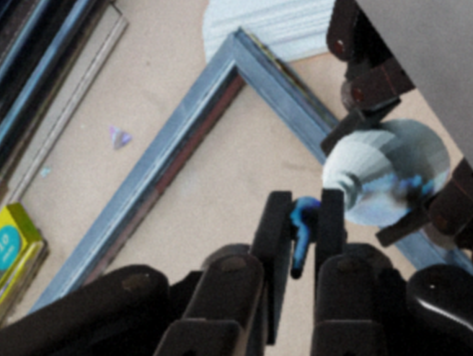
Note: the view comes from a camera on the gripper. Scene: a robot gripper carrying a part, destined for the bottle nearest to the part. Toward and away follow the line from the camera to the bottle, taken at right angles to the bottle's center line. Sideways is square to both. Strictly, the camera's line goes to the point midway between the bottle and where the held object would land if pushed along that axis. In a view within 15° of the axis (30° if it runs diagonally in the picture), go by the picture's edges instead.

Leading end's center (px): (306,217)
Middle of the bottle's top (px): (333,195)
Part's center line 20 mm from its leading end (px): (299,249)
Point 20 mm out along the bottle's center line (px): (304,211)
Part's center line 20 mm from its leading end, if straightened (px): (269,237)
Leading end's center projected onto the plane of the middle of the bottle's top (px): (333,203)

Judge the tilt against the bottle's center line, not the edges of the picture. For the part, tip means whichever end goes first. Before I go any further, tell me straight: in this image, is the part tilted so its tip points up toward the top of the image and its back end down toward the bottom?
Yes

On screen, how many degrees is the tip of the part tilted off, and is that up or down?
18°, up

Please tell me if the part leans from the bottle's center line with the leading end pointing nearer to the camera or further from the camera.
Further

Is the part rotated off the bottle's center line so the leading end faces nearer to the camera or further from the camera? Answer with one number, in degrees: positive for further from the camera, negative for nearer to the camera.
18

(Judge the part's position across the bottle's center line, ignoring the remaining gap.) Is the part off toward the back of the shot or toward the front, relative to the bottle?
Toward the back
